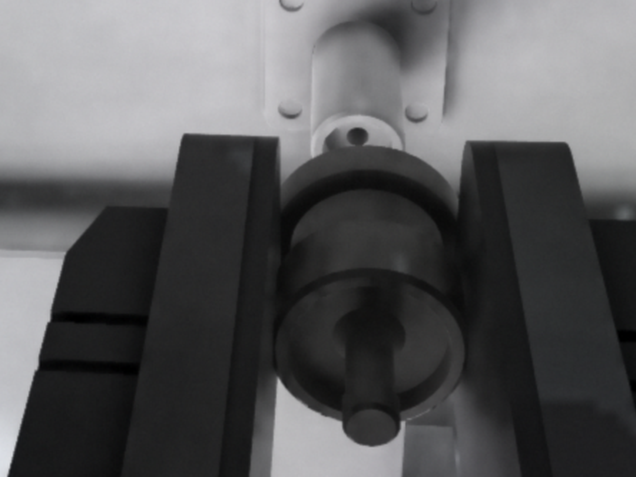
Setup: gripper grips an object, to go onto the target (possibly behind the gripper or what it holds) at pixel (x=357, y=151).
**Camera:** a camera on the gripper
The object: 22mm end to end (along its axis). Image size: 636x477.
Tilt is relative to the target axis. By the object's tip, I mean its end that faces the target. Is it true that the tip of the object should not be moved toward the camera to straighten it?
No

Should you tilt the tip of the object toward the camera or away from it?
toward

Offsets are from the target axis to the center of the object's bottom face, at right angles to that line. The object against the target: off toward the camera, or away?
toward the camera

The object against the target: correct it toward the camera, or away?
away

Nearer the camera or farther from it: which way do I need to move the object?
Farther from it.
